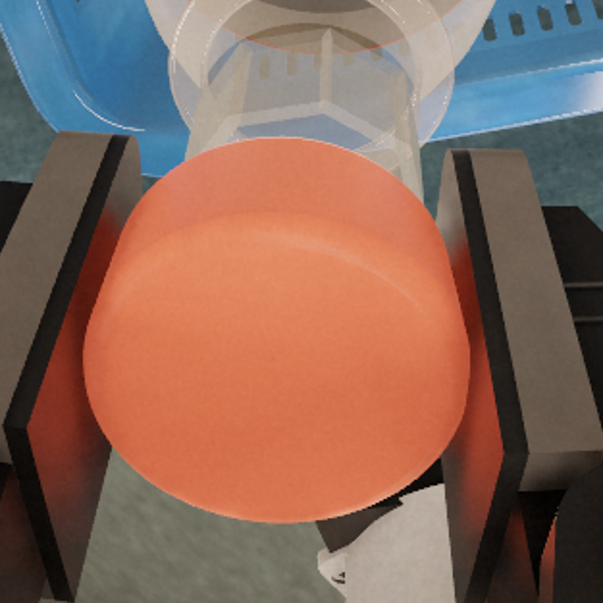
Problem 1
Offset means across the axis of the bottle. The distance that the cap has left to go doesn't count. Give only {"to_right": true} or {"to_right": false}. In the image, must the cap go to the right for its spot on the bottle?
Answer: {"to_right": true}
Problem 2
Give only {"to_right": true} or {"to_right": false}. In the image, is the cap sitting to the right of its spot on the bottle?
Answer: {"to_right": false}
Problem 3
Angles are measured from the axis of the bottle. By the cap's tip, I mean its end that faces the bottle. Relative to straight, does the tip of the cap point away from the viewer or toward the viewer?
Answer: away
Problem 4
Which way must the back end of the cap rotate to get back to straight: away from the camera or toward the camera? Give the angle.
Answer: Away from the camera, 14°
